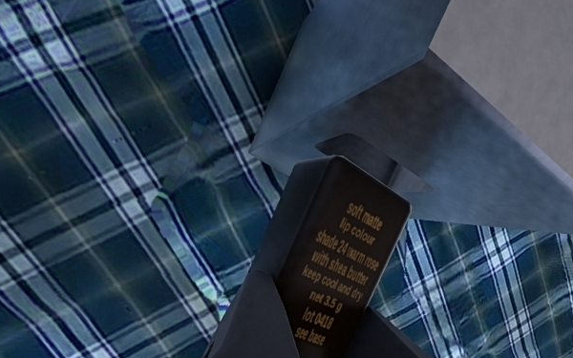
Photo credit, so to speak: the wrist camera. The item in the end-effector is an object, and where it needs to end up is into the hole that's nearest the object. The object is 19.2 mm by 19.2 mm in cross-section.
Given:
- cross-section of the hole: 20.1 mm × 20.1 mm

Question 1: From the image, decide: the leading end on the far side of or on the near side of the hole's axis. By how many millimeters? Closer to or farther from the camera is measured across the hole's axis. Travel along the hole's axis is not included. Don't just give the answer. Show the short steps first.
Leading end at [354, 179], hole at [371, 167]
Gap along the axis ≈ 3.6 mm
Pushed straight in, it lands at [362, 162]
Its miss has a component of 0.6 px to the near side
Scale that way ≈ 1.49 px/mm
Offset = 0.6 / 1.49 = 0.4 mm
So: near side, 0.4 mm
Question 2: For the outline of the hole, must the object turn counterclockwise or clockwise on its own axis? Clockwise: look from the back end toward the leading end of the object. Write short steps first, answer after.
Across its leading end, its midline runs from [315, 153] to [389, 202]
Matched to the hole, that would run from [313, 154] to [391, 202]
So it's rolled about 5° clockwise
So: counterclockwise
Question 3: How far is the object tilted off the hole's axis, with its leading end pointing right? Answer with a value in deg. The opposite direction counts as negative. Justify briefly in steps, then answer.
Leading end at [354, 179]
20 mm back along its center line: [312, 274]
If it were straight, that would be at [311, 273]
The difference has a component of 1.0 px right
At about 5.04 px/mm, that's 1.0 / 5.04 = 0.2 mm
Its back end leans asin(0.2 / 20) = 1° that way, so its leading end points left
So: -1
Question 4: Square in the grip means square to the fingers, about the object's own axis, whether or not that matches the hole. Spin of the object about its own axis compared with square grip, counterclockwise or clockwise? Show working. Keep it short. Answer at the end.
Across its leading end, its midline runs from [315, 153] to [389, 202]
Square in the fingers, that would run from [312, 154] to [392, 202]
So it's rolled about 8° clockwise
So: clockwise
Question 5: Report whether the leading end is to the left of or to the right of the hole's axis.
left
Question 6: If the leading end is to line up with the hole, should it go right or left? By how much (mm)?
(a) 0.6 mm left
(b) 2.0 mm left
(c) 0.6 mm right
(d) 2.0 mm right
d
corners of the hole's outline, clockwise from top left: [310, 145], [351, 131], [439, 191], [385, 192]
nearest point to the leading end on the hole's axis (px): [363, 184]
